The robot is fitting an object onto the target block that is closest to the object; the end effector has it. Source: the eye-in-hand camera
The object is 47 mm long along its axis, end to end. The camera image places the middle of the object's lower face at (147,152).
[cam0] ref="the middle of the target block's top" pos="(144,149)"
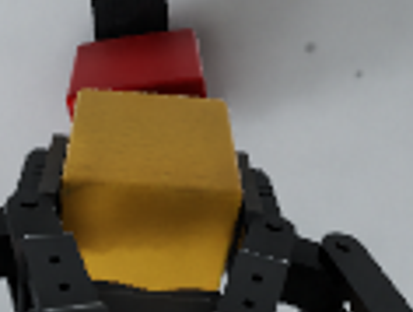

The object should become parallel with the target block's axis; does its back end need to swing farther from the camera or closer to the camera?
Closer

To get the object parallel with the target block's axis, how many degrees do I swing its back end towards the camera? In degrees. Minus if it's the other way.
4

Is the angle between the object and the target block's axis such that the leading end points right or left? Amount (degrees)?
Right, 1 degree

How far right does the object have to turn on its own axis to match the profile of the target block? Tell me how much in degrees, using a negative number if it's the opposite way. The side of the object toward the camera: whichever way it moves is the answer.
-13

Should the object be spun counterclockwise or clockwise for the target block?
Counterclockwise

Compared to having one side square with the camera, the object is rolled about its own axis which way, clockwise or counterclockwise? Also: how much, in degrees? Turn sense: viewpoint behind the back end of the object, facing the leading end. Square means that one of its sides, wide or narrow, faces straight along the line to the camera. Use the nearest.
Clockwise, 4 degrees

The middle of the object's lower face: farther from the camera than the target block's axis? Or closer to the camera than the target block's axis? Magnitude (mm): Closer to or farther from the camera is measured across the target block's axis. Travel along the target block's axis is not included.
Closer, 3.6 mm

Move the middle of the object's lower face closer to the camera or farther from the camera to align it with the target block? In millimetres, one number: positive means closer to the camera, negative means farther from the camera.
-3.6
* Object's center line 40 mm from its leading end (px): (145,235)
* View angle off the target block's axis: 32 degrees
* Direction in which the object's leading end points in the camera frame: [0.10, -0.65, 0.76]
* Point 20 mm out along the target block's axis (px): (144,182)
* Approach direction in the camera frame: [0.09, -0.59, 0.80]
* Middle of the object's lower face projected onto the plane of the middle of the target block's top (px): (146,140)
